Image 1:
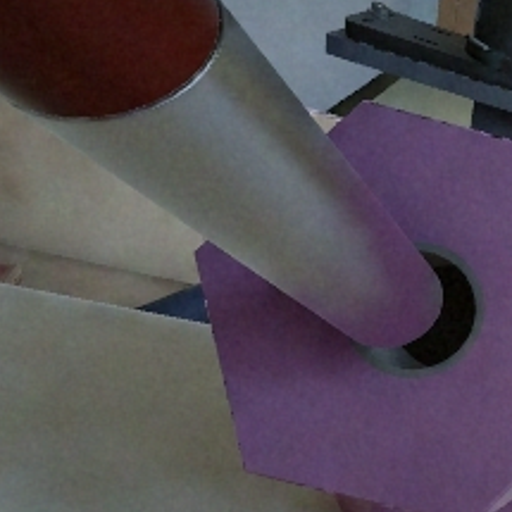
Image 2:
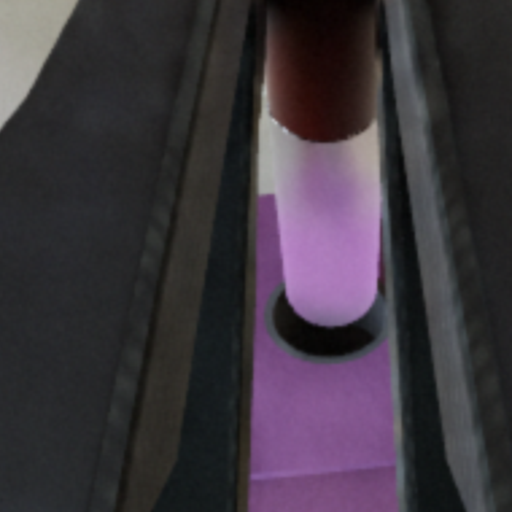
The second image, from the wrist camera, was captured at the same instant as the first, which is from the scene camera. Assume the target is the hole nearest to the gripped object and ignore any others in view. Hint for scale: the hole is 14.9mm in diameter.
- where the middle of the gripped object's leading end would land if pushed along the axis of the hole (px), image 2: (332, 313)

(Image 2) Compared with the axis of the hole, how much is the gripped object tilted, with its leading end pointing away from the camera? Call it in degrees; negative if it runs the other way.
15

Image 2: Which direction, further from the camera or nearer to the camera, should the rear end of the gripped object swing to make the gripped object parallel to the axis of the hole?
further
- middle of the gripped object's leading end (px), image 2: (331, 287)
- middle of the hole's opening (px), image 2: (329, 312)
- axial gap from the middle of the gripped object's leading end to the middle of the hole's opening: 5.1 mm
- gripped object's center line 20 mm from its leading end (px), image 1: (304, 220)

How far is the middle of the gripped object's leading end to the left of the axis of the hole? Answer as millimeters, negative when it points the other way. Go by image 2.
-0.4
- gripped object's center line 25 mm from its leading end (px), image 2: (328, 183)
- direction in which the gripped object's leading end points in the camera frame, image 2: [0.02, 0.64, 0.77]
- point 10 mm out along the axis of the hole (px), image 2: (326, 260)

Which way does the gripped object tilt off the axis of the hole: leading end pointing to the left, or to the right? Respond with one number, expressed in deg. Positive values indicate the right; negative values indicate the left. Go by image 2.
0
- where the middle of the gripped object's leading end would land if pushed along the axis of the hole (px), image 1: (412, 306)
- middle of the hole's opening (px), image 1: (414, 309)
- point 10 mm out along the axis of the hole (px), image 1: (373, 300)

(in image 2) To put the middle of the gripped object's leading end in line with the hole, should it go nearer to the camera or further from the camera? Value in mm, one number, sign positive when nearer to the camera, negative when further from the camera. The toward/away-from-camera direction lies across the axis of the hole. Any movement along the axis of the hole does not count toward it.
-0.2
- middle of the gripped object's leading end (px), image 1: (392, 302)
